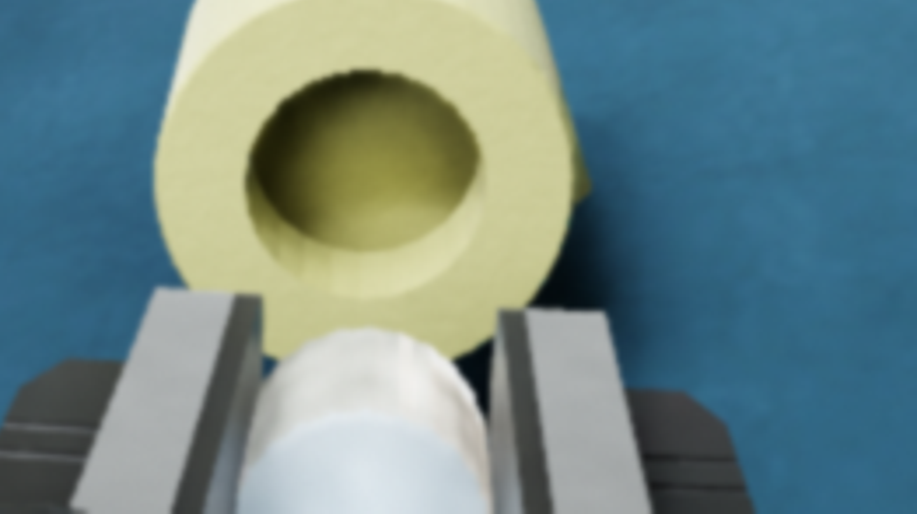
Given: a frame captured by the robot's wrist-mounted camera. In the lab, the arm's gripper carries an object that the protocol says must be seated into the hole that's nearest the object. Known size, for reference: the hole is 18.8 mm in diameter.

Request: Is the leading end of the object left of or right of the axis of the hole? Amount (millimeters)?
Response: 0.0 mm
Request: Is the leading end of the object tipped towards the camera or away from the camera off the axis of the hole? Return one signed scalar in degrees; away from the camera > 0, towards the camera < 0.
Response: 7
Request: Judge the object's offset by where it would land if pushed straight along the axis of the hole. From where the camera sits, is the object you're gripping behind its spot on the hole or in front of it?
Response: Behind
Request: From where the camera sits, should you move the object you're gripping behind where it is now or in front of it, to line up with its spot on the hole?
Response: In front
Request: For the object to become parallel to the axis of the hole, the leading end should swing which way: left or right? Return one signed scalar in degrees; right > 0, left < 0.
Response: -1
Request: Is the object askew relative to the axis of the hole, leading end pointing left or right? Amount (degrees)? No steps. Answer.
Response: Right, 1°
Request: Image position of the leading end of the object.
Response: [364, 444]
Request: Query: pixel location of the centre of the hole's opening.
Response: [365, 185]
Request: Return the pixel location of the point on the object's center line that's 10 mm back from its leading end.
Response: [362, 498]
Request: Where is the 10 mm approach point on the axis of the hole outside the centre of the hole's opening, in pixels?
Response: [365, 232]
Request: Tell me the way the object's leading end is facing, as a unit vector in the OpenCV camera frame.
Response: [-0.02, -0.11, 0.99]
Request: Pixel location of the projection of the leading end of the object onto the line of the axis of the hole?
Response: [365, 366]
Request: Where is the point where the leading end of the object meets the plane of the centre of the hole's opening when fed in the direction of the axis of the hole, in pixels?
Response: [365, 251]
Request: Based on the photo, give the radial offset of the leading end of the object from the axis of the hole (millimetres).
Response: 5.4 mm
